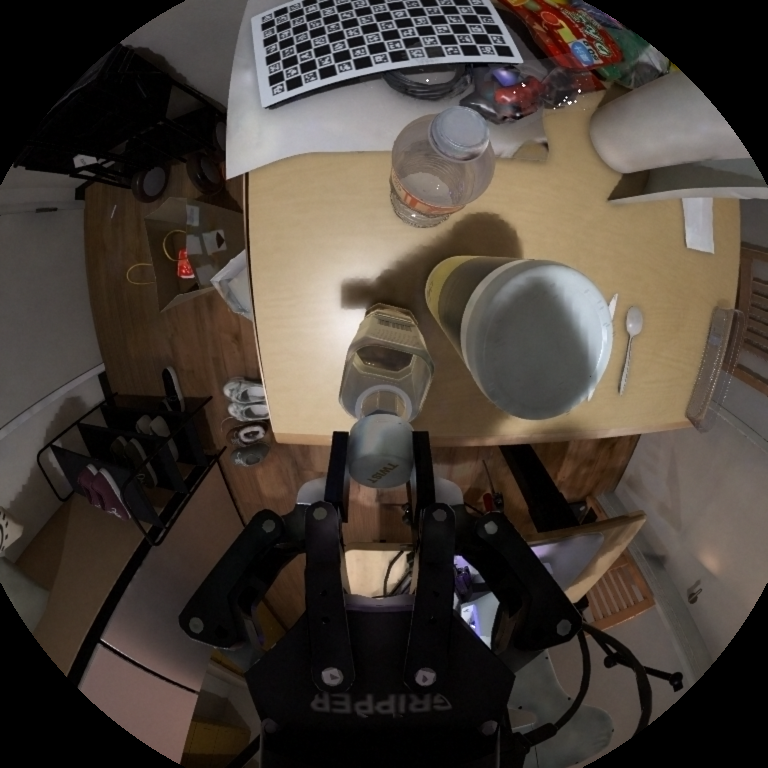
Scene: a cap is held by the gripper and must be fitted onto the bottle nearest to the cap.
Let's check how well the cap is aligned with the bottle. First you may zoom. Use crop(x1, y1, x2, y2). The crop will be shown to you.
crop(310, 380, 420, 490)
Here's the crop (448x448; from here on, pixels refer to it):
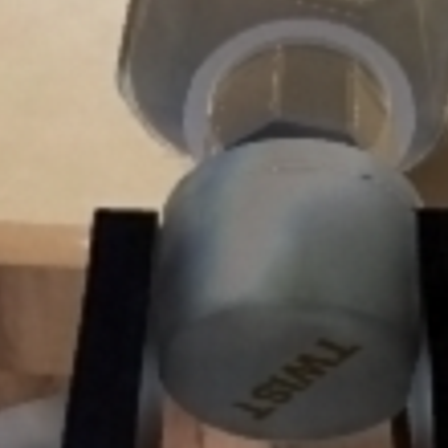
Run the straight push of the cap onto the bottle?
Not yet. Swing the cap's tail end 15.6° towards the camera, pivoting on its leading end. Then guide it straight on.
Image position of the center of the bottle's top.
(295, 202)
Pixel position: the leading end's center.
(293, 229)
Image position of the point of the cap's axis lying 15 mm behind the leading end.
(291, 331)
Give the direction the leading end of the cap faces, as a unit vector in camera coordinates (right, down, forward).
[0.01, -0.64, 0.77]
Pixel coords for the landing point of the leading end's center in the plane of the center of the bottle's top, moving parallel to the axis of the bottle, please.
(294, 201)
